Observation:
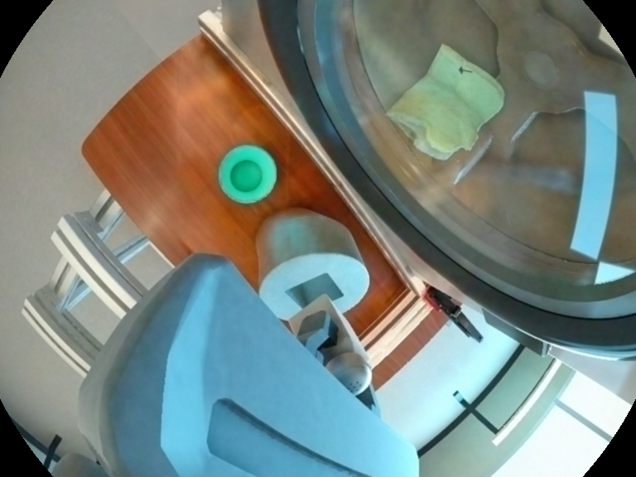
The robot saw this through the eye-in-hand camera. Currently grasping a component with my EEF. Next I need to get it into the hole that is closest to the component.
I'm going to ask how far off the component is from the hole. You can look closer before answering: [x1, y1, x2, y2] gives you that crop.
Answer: [190, 190, 440, 440]
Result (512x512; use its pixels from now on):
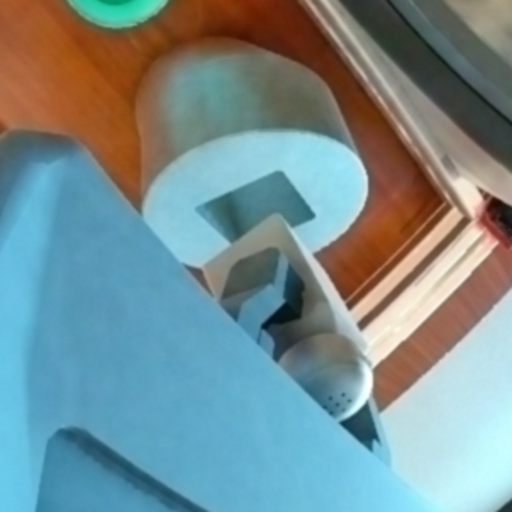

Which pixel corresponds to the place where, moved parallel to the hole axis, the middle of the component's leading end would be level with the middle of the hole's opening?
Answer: (253,214)

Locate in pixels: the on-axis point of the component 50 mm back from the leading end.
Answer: (304,345)

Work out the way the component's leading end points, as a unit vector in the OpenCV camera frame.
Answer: [-0.23, -0.16, 0.96]

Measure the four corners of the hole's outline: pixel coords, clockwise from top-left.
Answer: (192,208), (280,168), (317,217), (238,250)

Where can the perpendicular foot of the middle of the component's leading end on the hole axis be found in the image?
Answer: (269,268)

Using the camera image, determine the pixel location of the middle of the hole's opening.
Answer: (257,213)

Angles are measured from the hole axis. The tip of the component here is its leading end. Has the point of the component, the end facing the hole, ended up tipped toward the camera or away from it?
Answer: Away from it

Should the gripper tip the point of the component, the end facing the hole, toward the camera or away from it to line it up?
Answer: Toward the camera

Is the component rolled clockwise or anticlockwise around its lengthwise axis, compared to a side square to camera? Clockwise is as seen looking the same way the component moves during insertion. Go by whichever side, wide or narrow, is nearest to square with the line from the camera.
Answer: Anticlockwise

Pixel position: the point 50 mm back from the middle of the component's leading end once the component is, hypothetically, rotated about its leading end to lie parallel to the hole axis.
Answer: (290,391)

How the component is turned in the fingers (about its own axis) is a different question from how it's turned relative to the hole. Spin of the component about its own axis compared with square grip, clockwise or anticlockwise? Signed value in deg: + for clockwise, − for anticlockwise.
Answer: -1

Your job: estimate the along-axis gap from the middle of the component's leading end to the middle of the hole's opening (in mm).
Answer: 27.3 mm

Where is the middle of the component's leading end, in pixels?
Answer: (264,270)

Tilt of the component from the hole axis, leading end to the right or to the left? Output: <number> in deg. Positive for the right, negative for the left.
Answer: -8
